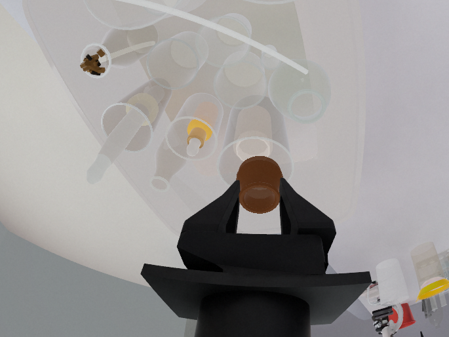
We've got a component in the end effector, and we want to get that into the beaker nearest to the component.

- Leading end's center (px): (259, 173)
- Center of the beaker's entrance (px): (255, 169)
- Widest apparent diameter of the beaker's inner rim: 74 px
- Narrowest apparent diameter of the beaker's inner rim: 55 px
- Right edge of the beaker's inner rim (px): (292, 170)
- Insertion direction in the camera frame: [0.07, -0.73, 0.68]
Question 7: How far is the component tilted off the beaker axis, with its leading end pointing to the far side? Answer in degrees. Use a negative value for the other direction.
6
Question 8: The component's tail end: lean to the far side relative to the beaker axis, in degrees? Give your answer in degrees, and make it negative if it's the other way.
-6
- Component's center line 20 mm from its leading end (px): (259, 188)
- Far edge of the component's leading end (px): (259, 189)
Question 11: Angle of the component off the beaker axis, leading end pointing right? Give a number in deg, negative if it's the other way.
0
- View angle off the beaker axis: 42°
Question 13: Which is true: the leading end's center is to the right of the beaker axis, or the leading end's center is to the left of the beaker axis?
Right
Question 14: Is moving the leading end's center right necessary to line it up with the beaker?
No
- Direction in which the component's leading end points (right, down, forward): [0.07, -0.66, 0.75]
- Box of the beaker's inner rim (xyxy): [218, 139, 292, 194]
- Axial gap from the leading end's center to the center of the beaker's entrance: 5.6 mm
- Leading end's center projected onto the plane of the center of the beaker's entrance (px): (259, 169)
